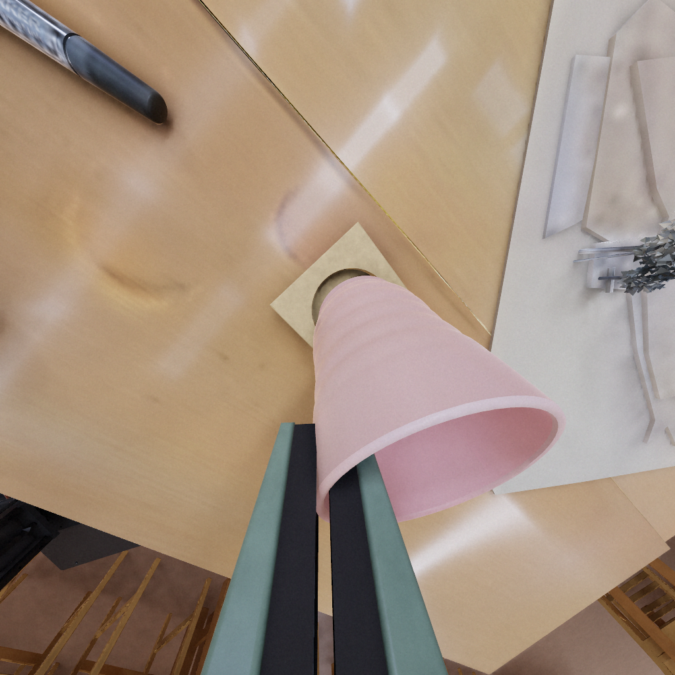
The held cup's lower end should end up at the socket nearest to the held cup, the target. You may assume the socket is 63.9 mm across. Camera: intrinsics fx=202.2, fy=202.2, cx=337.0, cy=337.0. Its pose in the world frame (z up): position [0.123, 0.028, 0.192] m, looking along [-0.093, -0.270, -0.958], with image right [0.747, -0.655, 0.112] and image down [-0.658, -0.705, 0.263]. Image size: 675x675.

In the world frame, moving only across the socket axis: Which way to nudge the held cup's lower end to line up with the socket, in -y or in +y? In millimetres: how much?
2.9 mm +y
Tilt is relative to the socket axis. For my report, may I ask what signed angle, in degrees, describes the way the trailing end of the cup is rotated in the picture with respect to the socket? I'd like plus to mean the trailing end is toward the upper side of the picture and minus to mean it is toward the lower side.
-19.4°
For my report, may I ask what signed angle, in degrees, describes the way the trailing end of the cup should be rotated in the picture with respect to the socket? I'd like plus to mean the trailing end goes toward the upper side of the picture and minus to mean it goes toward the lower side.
+19.4°
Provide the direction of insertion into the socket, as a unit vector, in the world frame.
[0.00, 0.00, -1.00]
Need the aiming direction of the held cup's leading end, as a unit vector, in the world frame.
[0.16, 0.30, -0.94]
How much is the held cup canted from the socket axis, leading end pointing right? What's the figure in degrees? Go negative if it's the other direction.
-4.4
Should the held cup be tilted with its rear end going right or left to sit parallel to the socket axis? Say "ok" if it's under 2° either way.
Left
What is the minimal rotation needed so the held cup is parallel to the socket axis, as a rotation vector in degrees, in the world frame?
[-18, 9, 0]
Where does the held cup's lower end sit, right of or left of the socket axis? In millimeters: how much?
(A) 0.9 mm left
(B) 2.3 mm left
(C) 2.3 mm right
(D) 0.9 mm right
C
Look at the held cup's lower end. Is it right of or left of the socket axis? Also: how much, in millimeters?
2.3 mm right
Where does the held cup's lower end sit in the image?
(359, 316)
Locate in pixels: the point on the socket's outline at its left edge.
(311, 311)
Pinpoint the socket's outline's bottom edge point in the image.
(351, 348)
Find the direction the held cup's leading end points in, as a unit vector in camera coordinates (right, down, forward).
[-0.18, -0.57, 0.80]
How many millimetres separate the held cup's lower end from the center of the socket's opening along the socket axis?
Can't tell exactly from nearly end-on: about 7 to 24 mm. A look from the side would settle it.
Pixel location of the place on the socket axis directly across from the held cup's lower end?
(356, 314)
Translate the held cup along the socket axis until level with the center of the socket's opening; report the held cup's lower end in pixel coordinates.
(355, 312)
